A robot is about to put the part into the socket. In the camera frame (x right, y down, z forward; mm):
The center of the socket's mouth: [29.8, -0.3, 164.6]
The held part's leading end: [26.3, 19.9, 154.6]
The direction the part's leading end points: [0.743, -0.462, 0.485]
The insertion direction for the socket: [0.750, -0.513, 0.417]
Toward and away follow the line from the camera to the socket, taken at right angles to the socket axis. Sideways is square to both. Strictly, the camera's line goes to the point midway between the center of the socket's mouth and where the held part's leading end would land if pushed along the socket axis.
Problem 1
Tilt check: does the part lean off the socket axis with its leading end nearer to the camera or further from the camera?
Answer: further
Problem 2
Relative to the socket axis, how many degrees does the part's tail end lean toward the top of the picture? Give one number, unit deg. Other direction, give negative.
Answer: +1
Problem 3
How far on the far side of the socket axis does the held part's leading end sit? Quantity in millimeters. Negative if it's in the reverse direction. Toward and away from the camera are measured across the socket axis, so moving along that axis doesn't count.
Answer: -1
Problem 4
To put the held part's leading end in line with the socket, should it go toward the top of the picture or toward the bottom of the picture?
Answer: up
